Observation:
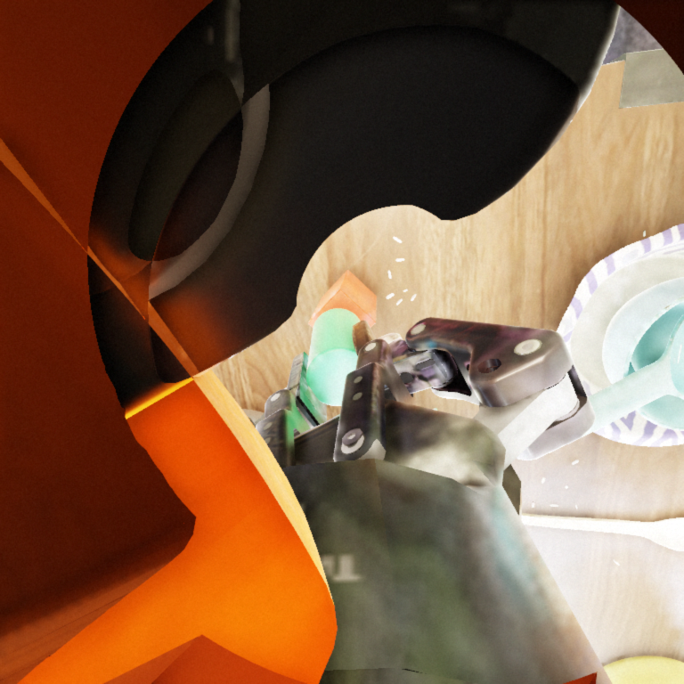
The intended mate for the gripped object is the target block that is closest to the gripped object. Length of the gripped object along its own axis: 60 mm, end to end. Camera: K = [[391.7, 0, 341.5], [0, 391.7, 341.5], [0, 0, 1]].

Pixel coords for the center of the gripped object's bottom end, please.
(337, 331)

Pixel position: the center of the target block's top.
(341, 323)

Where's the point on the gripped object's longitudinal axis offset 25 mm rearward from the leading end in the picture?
(338, 348)

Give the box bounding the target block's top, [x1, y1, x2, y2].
[307, 288, 376, 355]

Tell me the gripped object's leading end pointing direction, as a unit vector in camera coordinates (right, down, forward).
[-0.03, -0.38, 0.92]

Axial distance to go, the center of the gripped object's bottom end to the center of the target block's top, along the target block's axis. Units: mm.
3.9 mm

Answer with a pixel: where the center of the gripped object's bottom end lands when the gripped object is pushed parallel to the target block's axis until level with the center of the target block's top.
(338, 329)

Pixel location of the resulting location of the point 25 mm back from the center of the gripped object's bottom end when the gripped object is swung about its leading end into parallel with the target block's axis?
(333, 347)

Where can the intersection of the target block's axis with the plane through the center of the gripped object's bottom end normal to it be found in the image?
(341, 325)

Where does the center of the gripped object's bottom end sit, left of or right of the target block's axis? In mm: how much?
0.8 mm left

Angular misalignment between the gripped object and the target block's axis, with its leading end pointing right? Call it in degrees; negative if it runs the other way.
-7

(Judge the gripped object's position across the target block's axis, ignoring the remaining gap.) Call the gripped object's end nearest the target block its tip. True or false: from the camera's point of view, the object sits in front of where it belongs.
False
